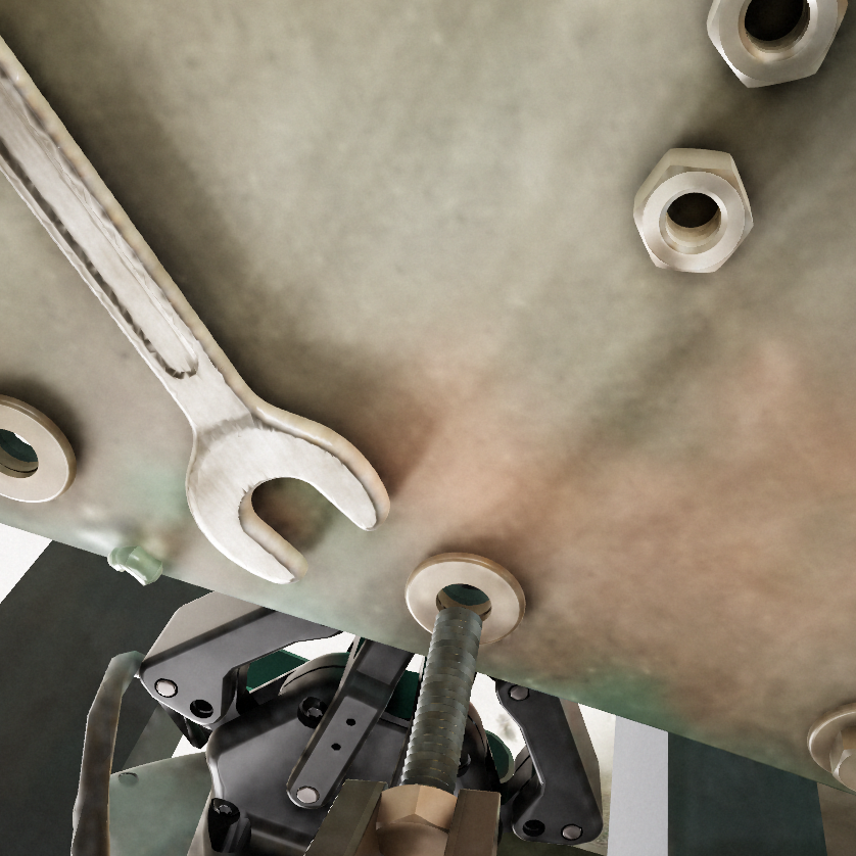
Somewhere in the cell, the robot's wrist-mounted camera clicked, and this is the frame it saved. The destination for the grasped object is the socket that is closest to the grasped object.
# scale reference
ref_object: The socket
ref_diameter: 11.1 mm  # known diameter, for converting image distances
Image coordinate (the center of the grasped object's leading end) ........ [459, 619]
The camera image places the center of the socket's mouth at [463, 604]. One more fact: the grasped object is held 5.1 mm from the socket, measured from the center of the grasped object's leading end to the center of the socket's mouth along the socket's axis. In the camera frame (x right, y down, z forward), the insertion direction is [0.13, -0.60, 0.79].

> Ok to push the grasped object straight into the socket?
Not yet. Tilt the grasped object's back end 3° to the left and 5° nearer to the camera, pivoting on its leading end. Shift the grasped object 0.7 mm further from the camera. Then push it straight in.
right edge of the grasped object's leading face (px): [483, 624]
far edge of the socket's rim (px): [458, 623]
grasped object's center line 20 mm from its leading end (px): [443, 705]
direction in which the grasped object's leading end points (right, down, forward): [0.10, -0.67, 0.73]
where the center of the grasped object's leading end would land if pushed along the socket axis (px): [464, 601]
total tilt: 6°
